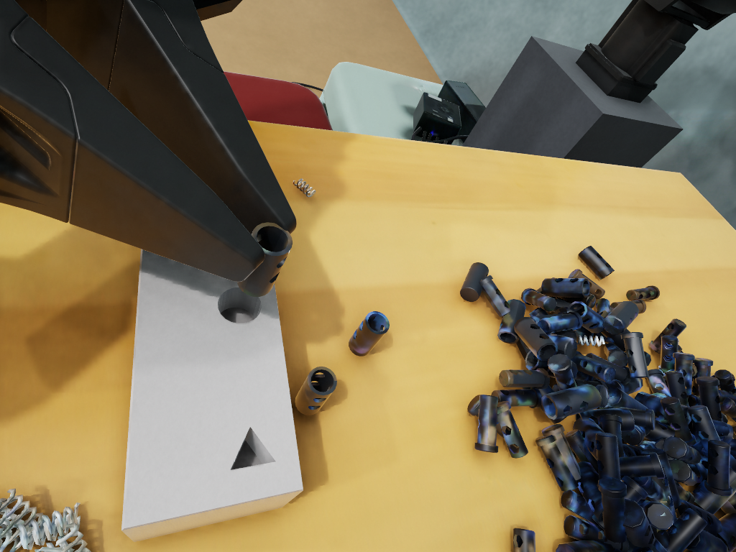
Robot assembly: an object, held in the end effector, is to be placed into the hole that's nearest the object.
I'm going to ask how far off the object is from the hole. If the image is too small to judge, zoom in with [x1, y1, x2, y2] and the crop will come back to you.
[180, 200, 380, 400]
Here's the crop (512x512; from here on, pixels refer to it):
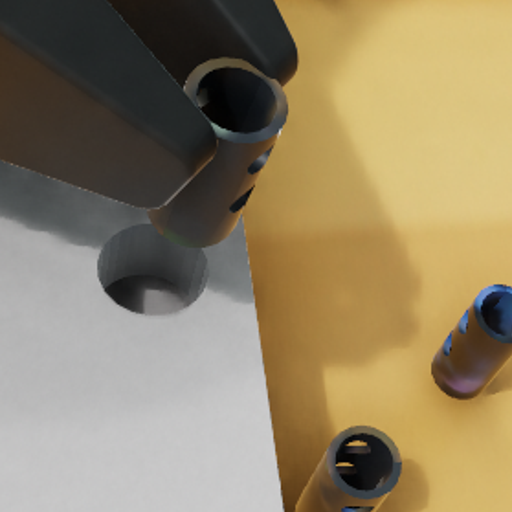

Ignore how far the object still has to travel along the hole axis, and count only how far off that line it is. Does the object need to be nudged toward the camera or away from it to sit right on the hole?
Away from it

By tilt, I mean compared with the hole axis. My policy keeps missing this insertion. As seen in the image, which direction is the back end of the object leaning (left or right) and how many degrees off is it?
Right, 5 degrees

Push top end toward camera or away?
away

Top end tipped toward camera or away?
toward

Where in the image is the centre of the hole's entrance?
(154, 268)

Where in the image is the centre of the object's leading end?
(191, 210)

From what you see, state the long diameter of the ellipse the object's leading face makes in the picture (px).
92 px

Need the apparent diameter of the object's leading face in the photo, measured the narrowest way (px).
76 px

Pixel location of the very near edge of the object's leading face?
(183, 248)

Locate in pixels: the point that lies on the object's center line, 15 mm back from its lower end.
(228, 120)

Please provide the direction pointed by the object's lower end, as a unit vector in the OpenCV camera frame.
[-0.41, 0.51, 0.75]

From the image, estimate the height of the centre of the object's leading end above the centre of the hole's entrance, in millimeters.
15 mm

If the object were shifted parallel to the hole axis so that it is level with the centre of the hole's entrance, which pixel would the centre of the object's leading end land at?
(173, 290)

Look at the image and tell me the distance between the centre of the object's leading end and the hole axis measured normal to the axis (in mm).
3 mm
